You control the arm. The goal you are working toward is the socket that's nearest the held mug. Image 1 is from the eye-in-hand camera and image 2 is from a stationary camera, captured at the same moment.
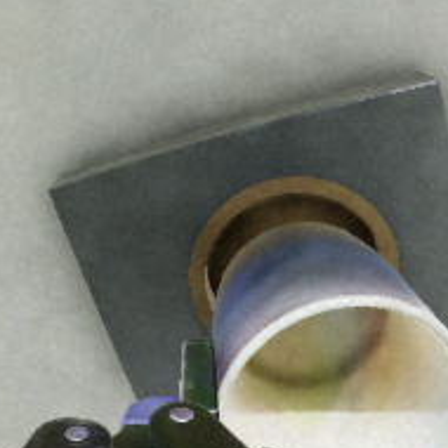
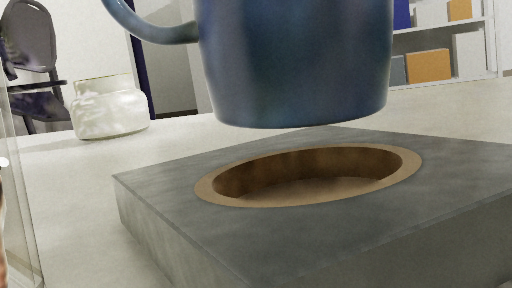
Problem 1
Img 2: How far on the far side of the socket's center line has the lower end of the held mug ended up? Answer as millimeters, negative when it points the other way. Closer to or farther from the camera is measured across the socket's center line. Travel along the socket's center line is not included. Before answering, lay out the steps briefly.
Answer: Img 2: leading end at (299, 110), socket at (304, 169)
Img 1: leading end at (301, 302), socket at (295, 279)
Let g be the gap along the axis, d the offset away from img 2's camera, and s the offset to the right in img 2
s ≈ 0.9 mm
In img 2 it looks 18.6 mm out along the axis: 0.97 g + 0.24 d = 18.6
In img 1 it looks 0.5 mm across the axis (right is positive): -0.89 d + 0.46 s = 0.5
Solving: g = 19.2 mm, d = -0.1 mm
So: -0.1

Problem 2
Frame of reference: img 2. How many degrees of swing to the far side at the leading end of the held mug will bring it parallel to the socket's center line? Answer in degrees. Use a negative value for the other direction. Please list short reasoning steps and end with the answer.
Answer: If it were straight, the held mug would be seen about 83° from end-on
It's seen about 80° from end-on
Its rear end leans 83 - 80 = 3° to the near side, so its leading end points to the far side
So: -3
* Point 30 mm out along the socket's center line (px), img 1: (303, 321)
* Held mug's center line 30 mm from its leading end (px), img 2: (292, 13)
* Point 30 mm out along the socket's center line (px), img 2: (291, 77)
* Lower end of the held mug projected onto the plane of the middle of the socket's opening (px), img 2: (307, 168)
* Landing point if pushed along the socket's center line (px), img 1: (296, 277)
